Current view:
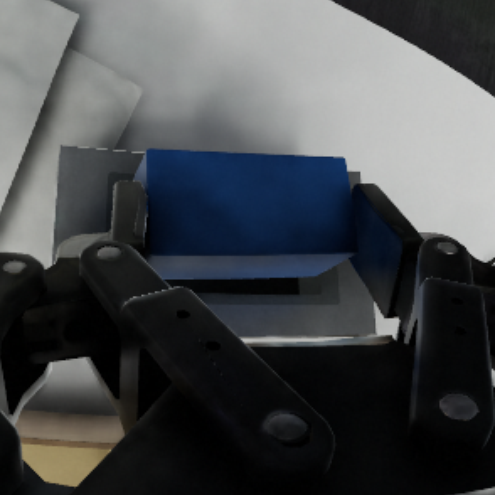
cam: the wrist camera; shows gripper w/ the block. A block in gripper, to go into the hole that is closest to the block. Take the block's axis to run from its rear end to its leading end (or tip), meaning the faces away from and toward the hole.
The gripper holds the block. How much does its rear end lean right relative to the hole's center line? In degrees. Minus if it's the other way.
0
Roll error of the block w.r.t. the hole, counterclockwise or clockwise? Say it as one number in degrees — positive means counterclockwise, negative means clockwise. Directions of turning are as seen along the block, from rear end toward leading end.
3
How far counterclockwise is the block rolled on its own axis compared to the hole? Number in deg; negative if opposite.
3
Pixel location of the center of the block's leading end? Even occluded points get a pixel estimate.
(224, 233)
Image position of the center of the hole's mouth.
(227, 241)
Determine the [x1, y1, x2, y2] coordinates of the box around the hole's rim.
[124, 183, 322, 295]
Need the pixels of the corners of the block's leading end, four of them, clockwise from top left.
(128, 186), (305, 191), (316, 277), (130, 279)
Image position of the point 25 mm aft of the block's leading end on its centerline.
(253, 207)
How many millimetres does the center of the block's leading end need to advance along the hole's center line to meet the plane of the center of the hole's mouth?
2.8 mm
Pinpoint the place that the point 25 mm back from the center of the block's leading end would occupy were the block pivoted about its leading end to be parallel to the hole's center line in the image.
(253, 207)
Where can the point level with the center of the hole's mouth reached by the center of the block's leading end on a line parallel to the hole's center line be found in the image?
(222, 236)
